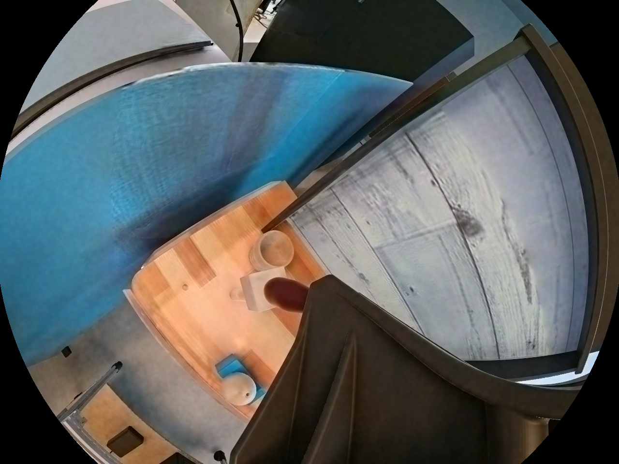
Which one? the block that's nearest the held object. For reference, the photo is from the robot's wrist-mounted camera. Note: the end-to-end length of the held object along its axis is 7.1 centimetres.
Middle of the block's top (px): (271,288)
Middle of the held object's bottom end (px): (274,290)
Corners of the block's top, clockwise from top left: (248,274), (284,265), (294,301), (259,312)
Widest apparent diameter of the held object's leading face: 25 px
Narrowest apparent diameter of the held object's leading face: 22 px
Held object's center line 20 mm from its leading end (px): (289,295)
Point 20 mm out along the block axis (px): (283,286)
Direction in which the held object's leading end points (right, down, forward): [-0.58, 0.08, 0.81]
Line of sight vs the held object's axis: 28 degrees
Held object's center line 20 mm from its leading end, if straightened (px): (287,288)
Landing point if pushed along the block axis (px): (266,291)
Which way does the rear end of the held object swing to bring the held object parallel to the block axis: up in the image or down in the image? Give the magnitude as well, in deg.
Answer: 12 degrees up
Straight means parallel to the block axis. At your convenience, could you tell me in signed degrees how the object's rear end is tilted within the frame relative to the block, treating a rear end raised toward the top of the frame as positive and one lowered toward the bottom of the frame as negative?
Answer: -12°
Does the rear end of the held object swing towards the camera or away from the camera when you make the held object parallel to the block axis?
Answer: Towards
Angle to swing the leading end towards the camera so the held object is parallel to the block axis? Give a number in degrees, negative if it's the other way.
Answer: -4
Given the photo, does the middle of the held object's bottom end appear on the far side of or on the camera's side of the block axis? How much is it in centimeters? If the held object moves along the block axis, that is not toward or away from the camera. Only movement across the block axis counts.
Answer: 0.44 cm to the camera's side
